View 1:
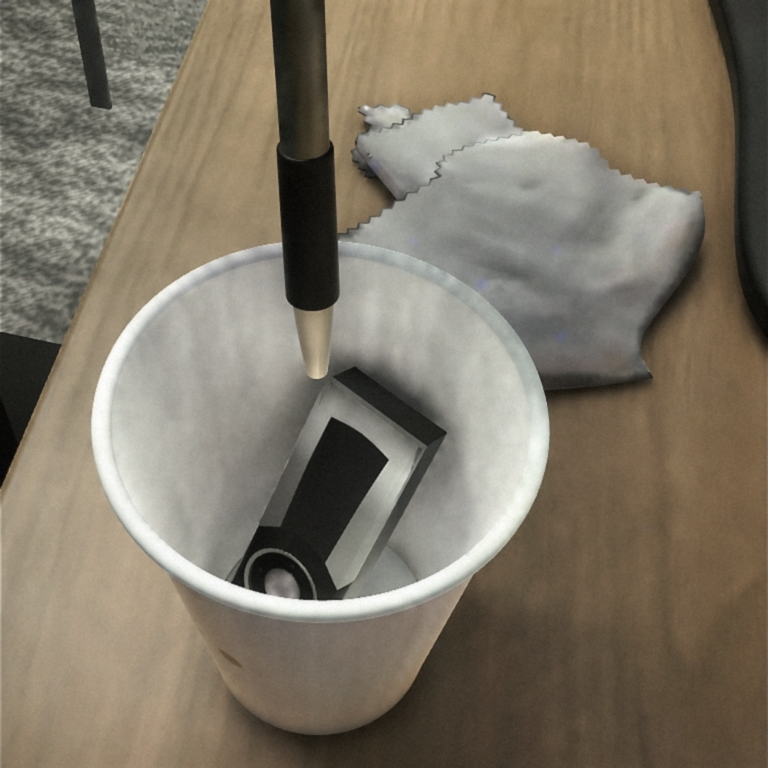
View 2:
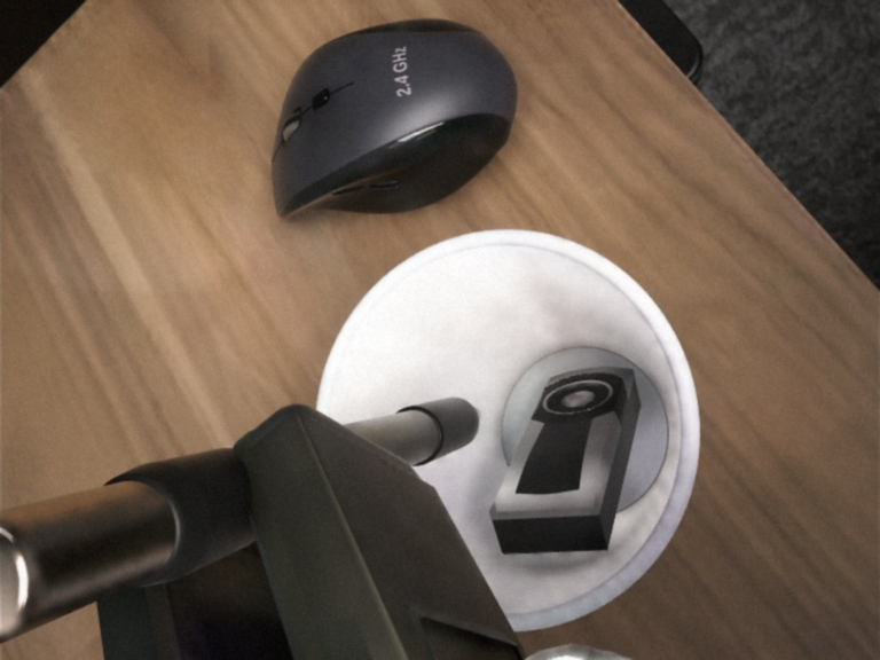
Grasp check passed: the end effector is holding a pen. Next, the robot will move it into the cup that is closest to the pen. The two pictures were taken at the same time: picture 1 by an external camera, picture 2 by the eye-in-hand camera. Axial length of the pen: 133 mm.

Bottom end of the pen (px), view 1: (316, 371)
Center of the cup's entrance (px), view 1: (322, 404)
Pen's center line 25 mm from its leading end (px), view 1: (311, 265)
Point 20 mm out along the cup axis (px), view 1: (323, 341)
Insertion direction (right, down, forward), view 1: [-0.05, 0.58, 0.81]
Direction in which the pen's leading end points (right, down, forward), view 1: [0.00, 0.72, 0.69]
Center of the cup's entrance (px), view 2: (488, 423)
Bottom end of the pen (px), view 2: (472, 416)
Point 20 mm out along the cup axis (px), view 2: (456, 421)
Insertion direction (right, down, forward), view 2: [0.37, 0.13, 0.92]
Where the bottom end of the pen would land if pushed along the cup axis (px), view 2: (490, 418)
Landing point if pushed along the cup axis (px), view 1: (316, 406)

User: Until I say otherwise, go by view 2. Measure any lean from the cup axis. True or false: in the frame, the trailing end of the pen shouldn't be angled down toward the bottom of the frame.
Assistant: True

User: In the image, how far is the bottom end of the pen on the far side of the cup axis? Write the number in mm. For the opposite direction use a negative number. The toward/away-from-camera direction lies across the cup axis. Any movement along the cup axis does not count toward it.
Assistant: -0.3

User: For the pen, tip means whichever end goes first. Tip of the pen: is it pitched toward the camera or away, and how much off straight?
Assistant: Away, 9.6°

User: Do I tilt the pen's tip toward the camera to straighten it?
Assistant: Yes.

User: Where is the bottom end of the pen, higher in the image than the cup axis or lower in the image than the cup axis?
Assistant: Higher

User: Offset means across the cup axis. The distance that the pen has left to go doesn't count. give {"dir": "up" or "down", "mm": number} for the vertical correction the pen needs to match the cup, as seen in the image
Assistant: {"dir": "down", "mm": 1.3}

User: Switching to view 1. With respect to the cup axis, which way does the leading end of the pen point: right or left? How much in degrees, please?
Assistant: 2.6 deg right

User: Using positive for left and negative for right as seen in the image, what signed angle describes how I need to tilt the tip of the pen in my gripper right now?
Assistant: 2.6°

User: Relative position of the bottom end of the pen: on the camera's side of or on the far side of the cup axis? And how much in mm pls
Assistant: 0.6 mm to the camera's side
